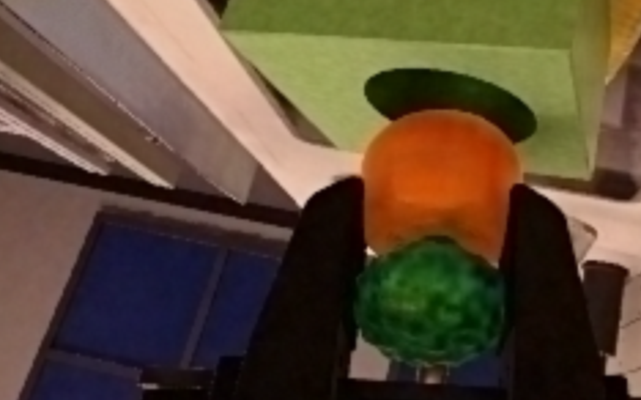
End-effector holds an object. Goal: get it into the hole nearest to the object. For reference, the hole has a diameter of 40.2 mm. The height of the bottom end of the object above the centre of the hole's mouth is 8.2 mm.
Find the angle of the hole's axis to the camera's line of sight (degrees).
67

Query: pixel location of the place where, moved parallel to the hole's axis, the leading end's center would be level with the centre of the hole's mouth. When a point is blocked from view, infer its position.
(450, 123)

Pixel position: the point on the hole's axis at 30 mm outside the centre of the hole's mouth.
(420, 237)

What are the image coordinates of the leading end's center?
(443, 155)

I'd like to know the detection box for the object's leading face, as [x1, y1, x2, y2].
[371, 106, 514, 197]

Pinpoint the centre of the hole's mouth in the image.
(450, 111)

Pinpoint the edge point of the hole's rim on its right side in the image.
(535, 131)

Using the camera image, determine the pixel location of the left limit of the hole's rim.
(363, 91)

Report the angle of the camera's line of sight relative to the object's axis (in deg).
50

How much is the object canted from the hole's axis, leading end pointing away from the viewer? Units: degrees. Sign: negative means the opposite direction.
21

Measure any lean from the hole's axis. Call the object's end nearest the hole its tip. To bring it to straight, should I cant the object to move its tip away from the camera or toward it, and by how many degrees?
Tip toward the camera, 21°

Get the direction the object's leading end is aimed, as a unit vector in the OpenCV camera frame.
[0.03, -0.76, 0.65]

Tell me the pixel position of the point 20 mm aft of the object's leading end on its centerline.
(438, 226)

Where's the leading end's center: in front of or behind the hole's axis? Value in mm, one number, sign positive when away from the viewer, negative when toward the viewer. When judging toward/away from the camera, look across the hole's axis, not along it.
7

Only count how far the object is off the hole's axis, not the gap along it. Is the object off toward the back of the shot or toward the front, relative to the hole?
Toward the back

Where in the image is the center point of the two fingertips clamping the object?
(439, 195)

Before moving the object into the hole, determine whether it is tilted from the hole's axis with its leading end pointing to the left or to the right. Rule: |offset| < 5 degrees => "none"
left

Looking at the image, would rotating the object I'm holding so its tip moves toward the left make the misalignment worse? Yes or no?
Yes
